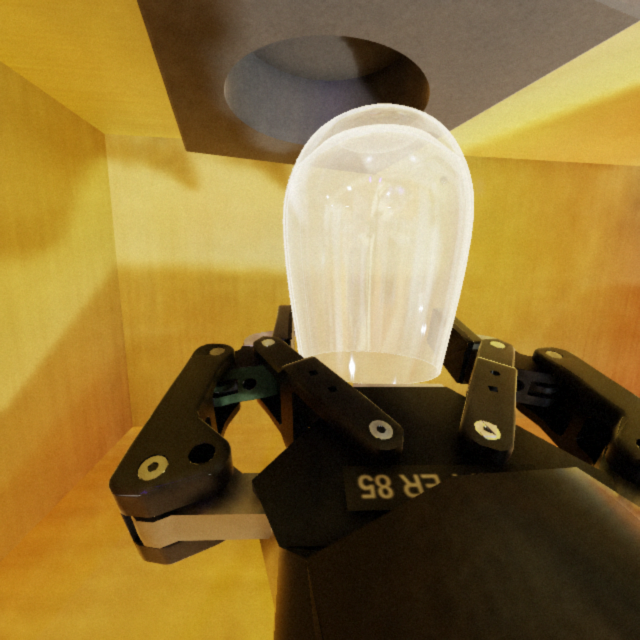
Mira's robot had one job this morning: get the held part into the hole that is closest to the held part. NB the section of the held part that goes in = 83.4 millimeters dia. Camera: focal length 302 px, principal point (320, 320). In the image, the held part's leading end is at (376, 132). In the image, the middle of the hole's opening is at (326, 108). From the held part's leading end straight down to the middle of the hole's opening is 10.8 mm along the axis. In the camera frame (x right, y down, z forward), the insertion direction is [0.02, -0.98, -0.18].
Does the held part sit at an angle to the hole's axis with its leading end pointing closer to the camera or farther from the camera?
farther
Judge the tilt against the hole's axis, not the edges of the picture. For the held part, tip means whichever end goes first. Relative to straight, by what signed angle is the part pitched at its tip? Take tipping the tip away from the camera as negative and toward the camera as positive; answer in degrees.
-4.9°
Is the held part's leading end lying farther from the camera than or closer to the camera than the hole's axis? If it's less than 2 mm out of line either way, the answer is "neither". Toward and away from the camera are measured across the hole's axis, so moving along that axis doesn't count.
neither
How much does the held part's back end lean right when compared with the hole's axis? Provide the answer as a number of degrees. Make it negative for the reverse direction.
0.3
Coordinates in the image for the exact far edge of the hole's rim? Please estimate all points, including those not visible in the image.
(331, 146)
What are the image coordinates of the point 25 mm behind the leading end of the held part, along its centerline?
(374, 189)
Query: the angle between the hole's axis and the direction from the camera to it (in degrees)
65.2
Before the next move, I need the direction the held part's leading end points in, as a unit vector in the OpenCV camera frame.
[0.02, -1.00, -0.09]
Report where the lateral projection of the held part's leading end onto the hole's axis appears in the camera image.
(325, 134)
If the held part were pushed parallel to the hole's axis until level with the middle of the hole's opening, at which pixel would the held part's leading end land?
(377, 106)
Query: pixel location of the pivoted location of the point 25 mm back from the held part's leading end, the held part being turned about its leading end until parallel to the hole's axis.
(373, 190)
